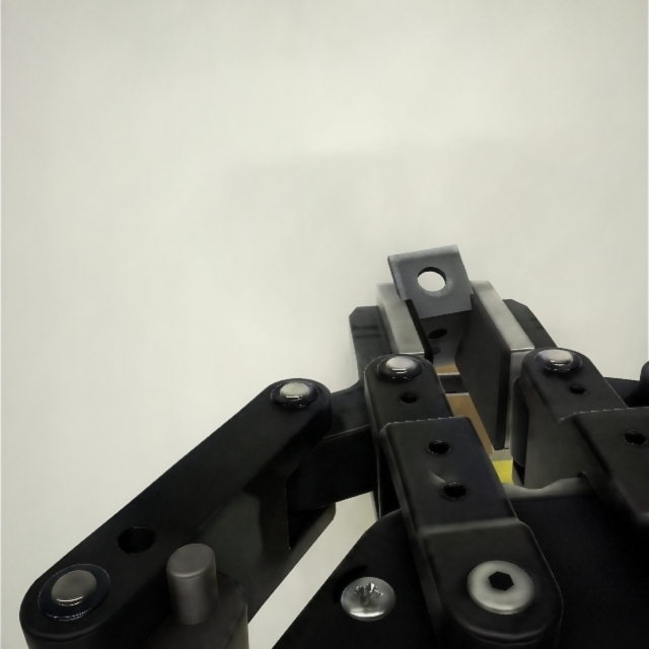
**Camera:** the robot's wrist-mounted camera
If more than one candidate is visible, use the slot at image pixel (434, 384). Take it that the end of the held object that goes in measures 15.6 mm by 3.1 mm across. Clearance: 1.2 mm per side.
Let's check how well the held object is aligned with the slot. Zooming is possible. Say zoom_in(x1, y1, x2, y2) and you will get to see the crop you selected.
zoom_in(320, 270, 490, 440)
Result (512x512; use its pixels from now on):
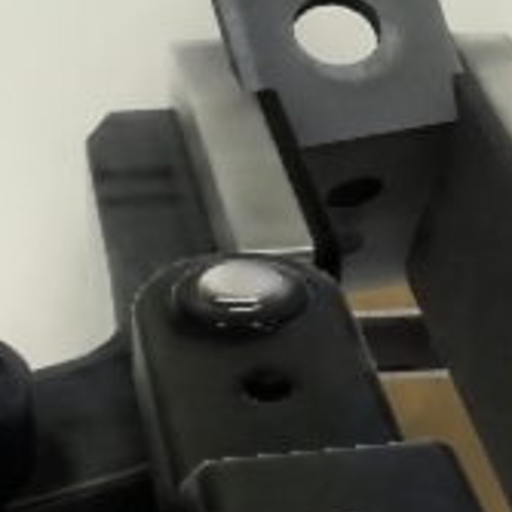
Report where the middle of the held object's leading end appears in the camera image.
(317,282)
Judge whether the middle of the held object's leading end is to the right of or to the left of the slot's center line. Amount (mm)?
Left, 4.0 mm
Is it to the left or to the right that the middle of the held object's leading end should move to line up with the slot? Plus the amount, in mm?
Right, 4.0 mm
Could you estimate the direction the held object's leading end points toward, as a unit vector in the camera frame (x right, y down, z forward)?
[-0.01, 0.48, 0.88]
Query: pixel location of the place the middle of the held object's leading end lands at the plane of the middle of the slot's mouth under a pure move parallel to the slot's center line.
(285,391)
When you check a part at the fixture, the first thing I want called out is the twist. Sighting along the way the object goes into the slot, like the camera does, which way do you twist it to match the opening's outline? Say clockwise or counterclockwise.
clockwise
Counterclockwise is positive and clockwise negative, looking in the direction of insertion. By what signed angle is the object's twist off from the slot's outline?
+9.4°
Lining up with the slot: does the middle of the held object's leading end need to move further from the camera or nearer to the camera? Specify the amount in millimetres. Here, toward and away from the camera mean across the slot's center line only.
Further, 6.0 mm
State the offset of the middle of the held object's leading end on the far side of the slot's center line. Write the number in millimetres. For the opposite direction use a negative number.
-6.0
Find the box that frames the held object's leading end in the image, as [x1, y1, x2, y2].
[218, 248, 416, 317]
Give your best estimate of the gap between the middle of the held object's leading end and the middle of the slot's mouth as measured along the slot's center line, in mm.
29.7 mm
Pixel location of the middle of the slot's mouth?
(345,346)
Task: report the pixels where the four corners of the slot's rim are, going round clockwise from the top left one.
(246,322), (439,313), (446,370), (251,379)
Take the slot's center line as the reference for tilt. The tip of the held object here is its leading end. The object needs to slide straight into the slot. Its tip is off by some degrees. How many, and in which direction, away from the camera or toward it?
6.3 degrees, toward the camera.
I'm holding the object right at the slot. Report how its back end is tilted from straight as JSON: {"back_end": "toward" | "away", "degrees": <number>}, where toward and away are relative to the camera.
{"back_end": "away", "degrees": 6.3}
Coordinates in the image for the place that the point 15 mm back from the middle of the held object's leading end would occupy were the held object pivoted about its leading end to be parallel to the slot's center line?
(337,213)
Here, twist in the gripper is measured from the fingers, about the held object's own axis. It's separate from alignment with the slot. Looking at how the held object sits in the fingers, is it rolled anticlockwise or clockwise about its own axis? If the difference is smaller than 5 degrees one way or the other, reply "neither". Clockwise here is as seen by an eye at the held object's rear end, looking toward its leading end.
Anticlockwise
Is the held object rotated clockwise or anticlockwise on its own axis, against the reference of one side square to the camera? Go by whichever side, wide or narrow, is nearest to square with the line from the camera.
Anticlockwise
